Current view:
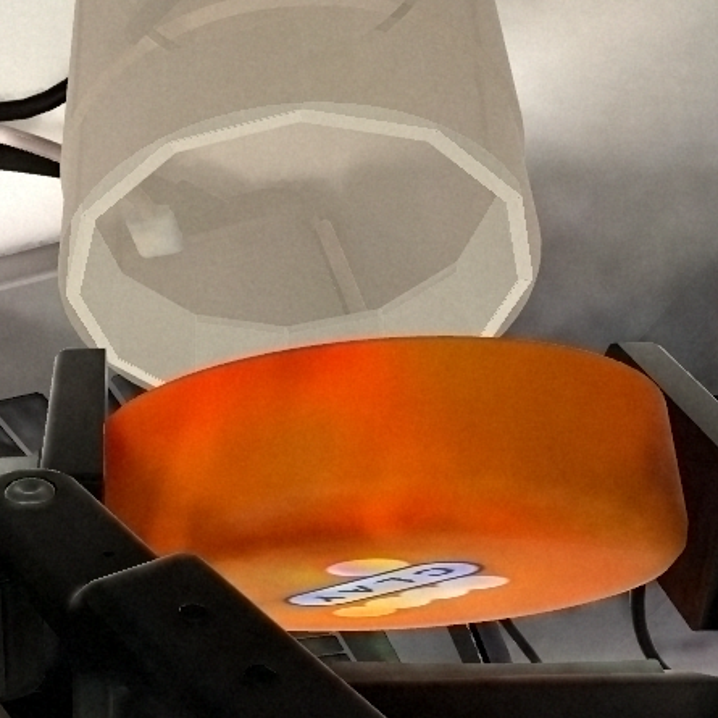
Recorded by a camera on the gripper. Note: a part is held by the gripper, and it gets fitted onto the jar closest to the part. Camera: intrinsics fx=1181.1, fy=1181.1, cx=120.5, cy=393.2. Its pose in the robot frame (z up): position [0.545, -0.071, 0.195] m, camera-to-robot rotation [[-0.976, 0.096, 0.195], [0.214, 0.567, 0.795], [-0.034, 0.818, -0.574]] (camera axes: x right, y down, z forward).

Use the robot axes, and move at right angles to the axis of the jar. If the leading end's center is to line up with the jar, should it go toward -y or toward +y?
-y
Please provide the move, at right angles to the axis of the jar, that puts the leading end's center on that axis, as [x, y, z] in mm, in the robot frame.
[7.9, -4.5, 0.0]
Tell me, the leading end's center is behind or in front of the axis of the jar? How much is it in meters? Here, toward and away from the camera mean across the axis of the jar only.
0.004 m behind
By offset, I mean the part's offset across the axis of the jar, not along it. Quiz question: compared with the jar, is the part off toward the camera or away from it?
Away from it
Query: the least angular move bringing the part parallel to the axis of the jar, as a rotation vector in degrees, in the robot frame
[15, 0, 0]
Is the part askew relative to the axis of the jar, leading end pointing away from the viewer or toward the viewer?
Toward
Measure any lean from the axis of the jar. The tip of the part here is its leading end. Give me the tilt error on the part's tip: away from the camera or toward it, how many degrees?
Toward the camera, 14.7°
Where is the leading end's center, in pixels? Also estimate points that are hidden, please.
[367, 442]
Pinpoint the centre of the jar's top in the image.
[293, 286]
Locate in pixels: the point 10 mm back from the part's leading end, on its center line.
[374, 517]
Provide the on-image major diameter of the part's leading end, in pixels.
574
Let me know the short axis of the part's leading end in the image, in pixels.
175
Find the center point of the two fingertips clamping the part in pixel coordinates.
[341, 384]
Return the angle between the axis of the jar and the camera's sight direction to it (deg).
49.9
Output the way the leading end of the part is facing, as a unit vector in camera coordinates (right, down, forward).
[-0.01, -0.94, 0.35]
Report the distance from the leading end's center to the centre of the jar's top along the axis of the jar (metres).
0.024
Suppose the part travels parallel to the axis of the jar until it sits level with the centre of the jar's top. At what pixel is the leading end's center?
[352, 300]
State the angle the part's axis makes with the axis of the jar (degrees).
14.7
